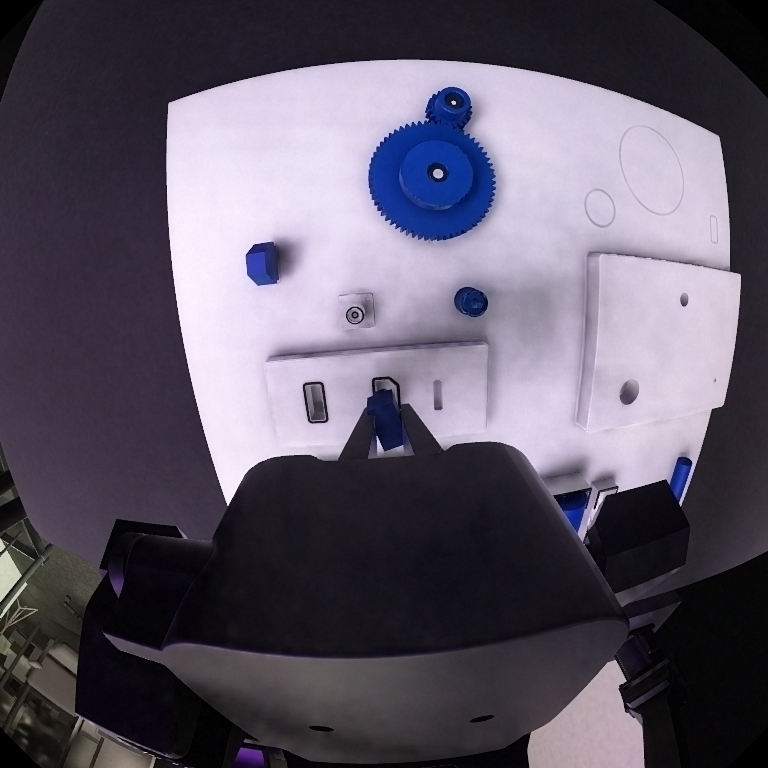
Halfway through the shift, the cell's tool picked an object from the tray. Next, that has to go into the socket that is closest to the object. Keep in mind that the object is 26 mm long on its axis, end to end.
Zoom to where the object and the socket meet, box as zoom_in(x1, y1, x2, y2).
zoom_in(340, 360, 440, 460)
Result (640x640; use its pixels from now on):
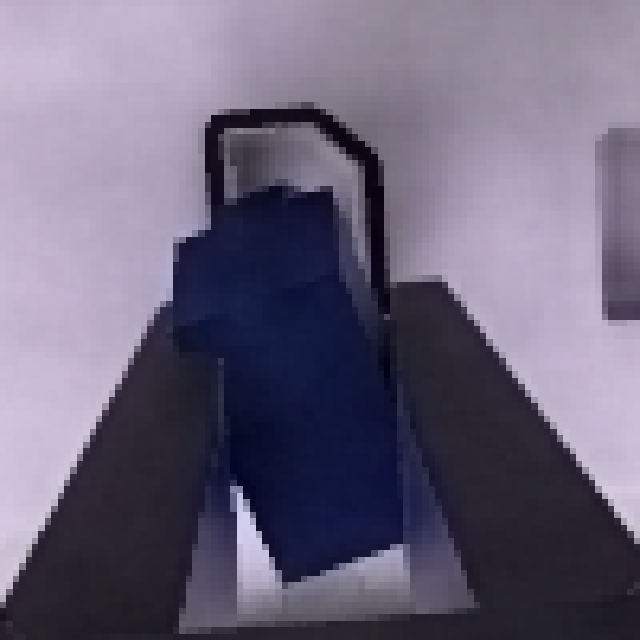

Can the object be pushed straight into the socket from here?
Not yet. Shift the object 0.9 mm closer to the camera. Then guide it straight in.
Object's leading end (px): [298, 282]
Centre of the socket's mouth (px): [299, 240]
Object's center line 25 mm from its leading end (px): [310, 425]
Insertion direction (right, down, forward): [-0.03, -0.32, 0.95]
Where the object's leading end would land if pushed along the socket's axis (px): [295, 251]
